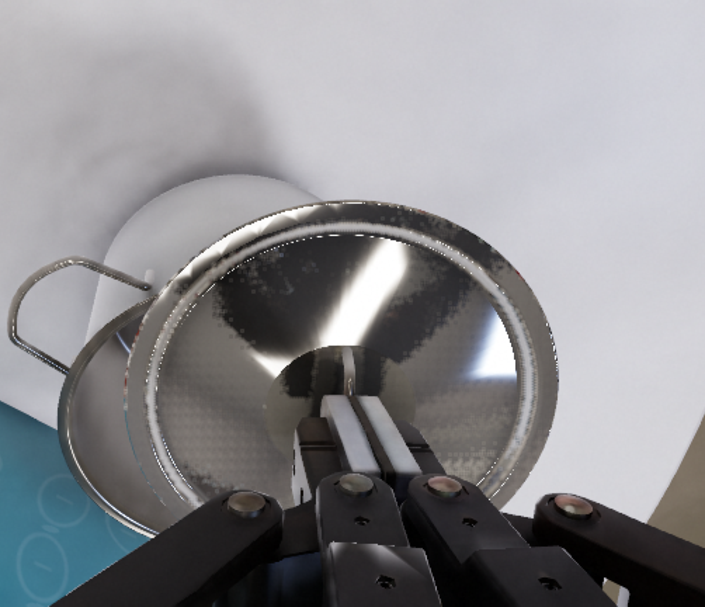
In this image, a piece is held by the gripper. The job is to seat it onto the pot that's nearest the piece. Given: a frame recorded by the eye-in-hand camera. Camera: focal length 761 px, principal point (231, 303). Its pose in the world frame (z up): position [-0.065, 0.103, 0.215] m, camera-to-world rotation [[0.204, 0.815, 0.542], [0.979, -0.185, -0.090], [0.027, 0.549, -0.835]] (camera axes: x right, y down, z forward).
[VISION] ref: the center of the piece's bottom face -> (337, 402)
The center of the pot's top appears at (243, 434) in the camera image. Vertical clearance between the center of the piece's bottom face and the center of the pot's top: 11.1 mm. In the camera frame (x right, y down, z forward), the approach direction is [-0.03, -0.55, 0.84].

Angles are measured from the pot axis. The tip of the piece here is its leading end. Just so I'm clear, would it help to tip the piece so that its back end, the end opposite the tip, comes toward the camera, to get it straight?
No
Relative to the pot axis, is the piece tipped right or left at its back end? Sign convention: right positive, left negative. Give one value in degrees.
-1.0
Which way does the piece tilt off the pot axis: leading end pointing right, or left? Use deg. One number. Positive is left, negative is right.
-1.0
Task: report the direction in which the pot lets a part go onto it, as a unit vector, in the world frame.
[0.00, 0.00, -1.00]
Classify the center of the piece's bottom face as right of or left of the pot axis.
right
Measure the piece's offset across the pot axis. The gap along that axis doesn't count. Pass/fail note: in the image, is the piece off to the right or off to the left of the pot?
Off to the right
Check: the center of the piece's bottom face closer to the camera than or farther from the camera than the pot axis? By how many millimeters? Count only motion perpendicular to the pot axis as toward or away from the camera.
closer, 17 mm
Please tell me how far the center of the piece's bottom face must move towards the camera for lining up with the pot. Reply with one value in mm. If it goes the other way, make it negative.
-17
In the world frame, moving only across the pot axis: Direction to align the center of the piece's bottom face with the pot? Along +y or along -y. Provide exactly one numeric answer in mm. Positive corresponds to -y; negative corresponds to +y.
25
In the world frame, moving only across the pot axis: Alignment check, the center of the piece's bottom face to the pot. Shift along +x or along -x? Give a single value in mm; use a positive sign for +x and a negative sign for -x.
15
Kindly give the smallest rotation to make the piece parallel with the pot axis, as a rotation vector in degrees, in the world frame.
[0, 10, 0]
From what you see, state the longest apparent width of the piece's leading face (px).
374 px
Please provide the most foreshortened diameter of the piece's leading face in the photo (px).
322 px
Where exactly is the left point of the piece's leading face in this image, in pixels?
(155, 422)
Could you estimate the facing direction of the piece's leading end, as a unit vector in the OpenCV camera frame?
[0.02, -0.39, 0.92]
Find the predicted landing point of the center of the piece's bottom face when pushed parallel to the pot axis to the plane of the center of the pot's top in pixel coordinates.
(331, 372)
